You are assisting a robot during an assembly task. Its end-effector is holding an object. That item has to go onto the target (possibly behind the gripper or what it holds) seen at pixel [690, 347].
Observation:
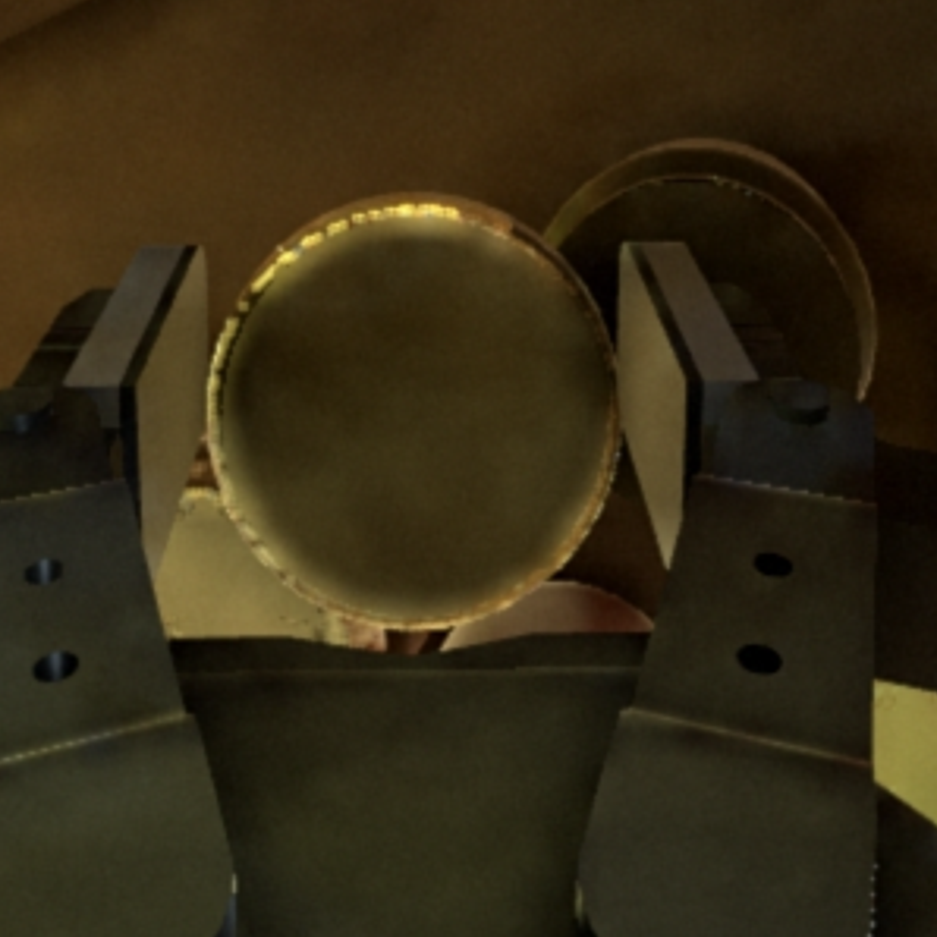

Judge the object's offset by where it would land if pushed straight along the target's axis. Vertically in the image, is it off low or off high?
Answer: Low
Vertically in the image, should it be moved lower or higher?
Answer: Higher
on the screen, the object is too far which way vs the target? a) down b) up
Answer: a
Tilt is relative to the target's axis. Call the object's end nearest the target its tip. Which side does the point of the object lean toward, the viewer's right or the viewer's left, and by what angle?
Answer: The viewer's left, 13°
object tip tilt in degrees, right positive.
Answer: -13
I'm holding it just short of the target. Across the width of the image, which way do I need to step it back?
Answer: To the right.
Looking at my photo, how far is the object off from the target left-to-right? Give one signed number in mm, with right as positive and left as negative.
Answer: -33.7 mm
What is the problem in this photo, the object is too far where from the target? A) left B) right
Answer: A
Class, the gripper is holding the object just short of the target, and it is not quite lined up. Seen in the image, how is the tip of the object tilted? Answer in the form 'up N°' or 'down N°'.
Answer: down 3°
